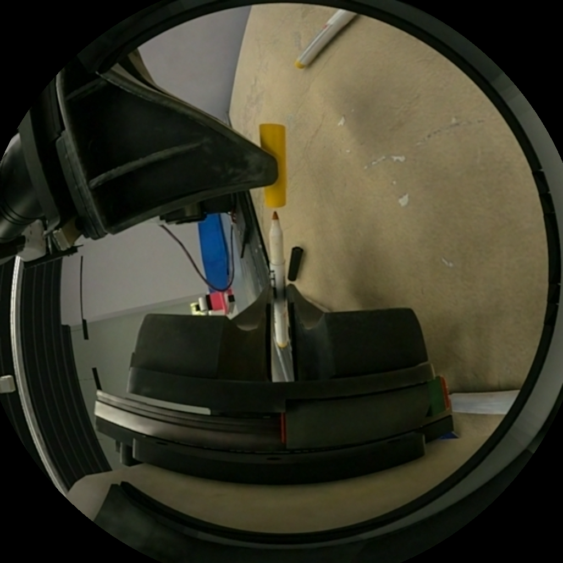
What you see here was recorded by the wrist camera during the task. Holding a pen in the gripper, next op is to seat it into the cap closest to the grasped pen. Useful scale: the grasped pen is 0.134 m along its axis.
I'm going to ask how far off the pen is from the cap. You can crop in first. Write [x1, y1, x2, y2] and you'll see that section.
[230, 180, 330, 280]
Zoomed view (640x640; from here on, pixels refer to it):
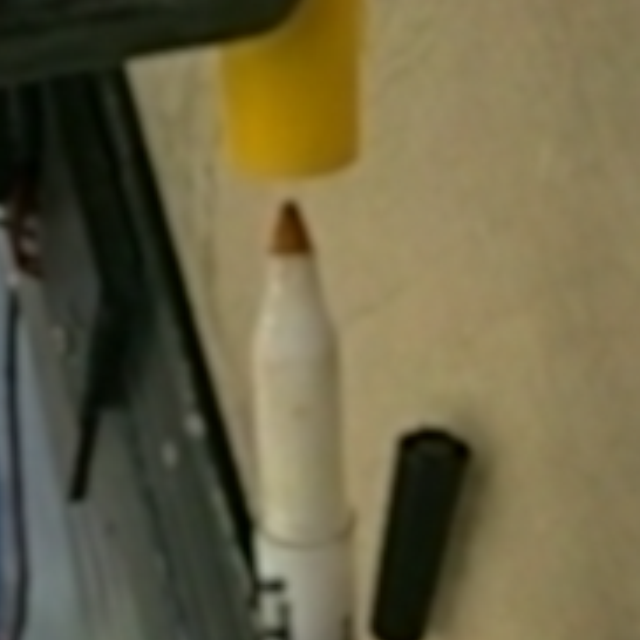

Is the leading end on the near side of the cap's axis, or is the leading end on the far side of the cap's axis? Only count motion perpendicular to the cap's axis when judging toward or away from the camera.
Far side

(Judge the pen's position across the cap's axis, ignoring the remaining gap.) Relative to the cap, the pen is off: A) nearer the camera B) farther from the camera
B

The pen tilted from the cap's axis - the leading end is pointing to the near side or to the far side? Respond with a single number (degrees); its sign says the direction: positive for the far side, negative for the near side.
-1

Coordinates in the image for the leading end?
x=289, y=200

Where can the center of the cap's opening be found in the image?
x=294, y=156

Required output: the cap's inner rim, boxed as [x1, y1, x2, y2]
[237, 135, 352, 177]

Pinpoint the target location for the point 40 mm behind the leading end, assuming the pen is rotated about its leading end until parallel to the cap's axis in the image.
x=310, y=570

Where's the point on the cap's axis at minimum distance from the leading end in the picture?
x=297, y=210

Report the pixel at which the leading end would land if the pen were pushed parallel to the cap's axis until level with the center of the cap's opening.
x=286, y=146
